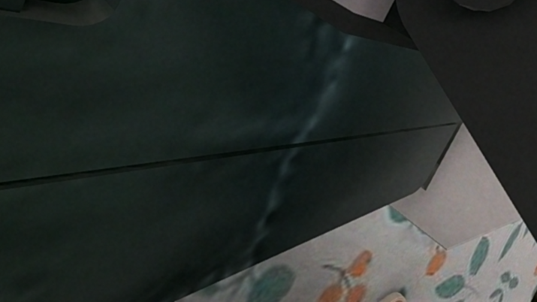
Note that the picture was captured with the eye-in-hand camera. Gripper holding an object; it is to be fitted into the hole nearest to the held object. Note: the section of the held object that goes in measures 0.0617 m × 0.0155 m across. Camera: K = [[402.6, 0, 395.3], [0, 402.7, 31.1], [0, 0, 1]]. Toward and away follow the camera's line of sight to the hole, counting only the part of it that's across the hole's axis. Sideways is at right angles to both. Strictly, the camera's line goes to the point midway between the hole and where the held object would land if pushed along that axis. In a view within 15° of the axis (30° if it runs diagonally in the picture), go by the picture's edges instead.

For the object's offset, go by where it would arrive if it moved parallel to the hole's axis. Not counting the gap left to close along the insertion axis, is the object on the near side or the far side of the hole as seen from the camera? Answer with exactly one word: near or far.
near

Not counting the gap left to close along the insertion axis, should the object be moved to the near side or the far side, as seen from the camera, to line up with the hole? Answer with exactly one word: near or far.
far

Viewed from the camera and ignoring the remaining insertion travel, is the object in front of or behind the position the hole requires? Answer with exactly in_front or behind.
in_front

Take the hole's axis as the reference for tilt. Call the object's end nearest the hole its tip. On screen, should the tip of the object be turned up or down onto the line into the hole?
up

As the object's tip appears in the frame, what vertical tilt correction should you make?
Tip tilted up
